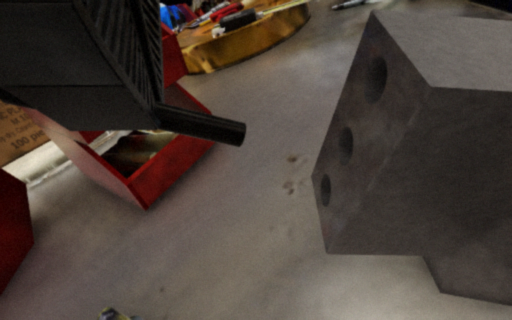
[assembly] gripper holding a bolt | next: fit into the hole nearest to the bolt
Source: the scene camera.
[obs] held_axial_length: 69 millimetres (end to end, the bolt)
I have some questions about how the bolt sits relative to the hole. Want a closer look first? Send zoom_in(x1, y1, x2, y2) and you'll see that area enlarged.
zoom_in(140, 40, 390, 290)
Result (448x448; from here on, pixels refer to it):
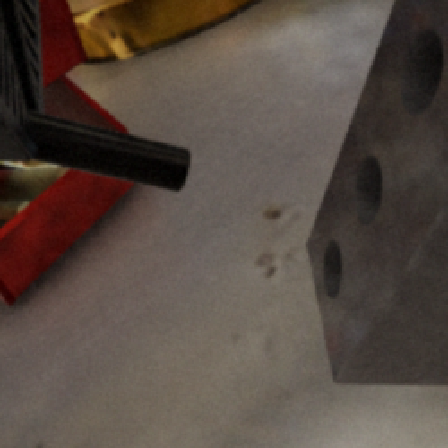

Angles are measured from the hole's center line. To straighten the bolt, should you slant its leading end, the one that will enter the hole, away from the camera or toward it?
toward

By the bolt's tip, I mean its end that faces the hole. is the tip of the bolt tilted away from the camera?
yes

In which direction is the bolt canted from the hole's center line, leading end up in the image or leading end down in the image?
Down

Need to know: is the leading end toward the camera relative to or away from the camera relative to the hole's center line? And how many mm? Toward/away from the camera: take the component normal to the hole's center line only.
Away, 4 mm

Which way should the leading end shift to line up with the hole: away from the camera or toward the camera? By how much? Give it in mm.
Toward, 4 mm
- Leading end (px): [185, 170]
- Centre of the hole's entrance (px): [367, 190]
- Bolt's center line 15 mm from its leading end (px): [105, 152]
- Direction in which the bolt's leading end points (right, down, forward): [0.95, 0.20, 0.23]
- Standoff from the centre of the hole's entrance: 34 mm
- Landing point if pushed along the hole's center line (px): [361, 179]
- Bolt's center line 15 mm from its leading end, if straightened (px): [104, 167]
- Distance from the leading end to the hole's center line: 4 mm
